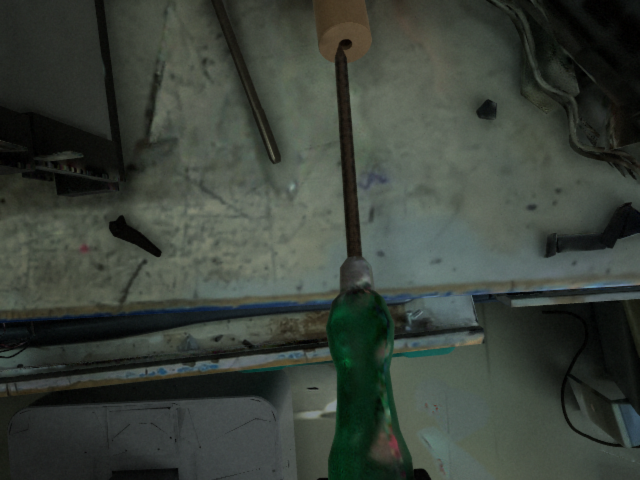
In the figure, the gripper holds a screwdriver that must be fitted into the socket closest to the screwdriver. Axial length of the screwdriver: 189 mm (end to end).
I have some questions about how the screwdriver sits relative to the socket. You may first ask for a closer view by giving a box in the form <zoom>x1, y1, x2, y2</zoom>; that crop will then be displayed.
<zoom>270, 10, 380, 120</zoom>
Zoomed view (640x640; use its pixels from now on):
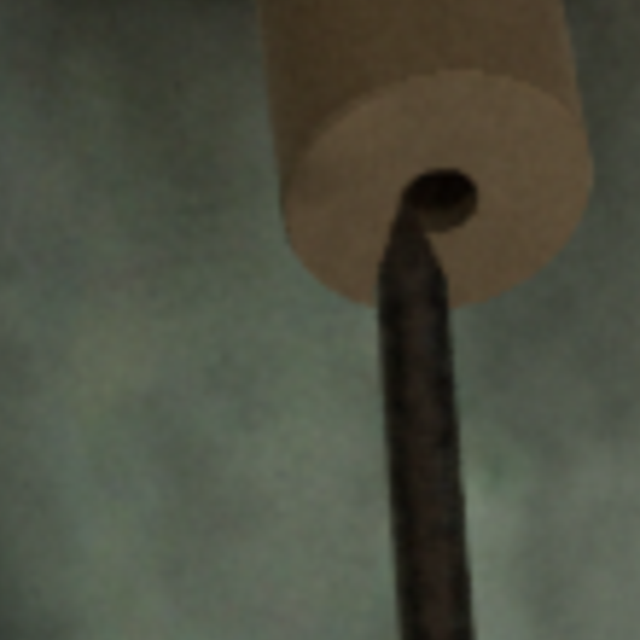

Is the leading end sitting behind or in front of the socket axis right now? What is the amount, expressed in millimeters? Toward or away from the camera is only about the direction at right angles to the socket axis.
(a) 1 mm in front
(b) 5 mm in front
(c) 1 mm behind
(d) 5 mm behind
b

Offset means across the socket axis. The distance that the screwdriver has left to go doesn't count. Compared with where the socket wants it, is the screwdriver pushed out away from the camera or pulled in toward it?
Pulled in

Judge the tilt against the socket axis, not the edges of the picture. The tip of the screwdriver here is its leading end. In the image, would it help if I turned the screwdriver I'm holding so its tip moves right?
No

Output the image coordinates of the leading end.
(405, 216)

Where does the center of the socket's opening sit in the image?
(437, 202)

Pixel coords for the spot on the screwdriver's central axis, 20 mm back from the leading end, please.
(423, 452)

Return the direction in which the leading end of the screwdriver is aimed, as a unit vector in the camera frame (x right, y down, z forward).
[-0.04, -0.93, 0.38]

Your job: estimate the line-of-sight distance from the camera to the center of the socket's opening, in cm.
21.1 cm

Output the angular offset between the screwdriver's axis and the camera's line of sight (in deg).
46

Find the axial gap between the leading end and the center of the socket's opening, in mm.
5

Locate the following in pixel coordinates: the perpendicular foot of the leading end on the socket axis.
(446, 258)

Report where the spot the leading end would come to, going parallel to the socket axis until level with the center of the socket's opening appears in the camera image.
(397, 159)
